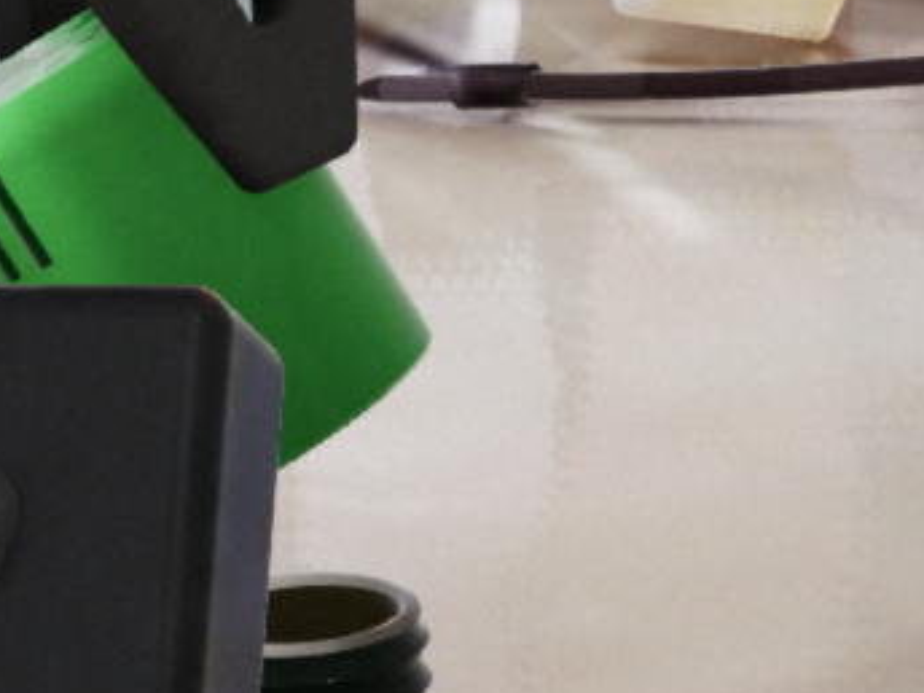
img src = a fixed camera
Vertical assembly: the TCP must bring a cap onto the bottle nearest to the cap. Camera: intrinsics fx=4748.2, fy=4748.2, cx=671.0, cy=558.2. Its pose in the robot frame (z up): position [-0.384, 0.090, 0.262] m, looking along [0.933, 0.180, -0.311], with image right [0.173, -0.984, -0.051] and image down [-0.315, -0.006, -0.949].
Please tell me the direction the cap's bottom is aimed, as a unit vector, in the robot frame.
[0.07, -0.45, -0.89]

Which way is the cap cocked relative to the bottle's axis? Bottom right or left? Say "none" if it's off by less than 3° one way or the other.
Right

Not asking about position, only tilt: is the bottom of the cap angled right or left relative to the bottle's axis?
Right

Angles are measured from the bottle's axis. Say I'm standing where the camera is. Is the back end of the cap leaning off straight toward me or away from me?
Away

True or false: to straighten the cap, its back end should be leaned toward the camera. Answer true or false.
true

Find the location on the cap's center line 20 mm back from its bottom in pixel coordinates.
[180, 263]

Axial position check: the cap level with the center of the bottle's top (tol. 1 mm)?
No

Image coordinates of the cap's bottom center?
[282, 426]

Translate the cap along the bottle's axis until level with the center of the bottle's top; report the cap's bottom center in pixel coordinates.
[297, 610]

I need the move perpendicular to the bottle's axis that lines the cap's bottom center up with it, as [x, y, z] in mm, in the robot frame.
[0.8, -0.3, 0.0]

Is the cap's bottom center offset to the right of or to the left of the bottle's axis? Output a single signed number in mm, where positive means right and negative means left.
-0.5

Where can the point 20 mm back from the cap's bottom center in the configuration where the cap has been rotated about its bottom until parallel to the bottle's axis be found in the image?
[267, 238]

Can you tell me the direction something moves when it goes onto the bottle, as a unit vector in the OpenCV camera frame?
[0.05, 0.95, 0.31]

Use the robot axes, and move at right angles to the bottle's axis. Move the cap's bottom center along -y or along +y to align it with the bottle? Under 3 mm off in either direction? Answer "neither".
neither

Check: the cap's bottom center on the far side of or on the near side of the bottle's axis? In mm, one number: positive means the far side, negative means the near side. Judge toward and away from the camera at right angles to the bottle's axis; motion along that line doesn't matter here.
-0.7

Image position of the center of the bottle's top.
[301, 607]
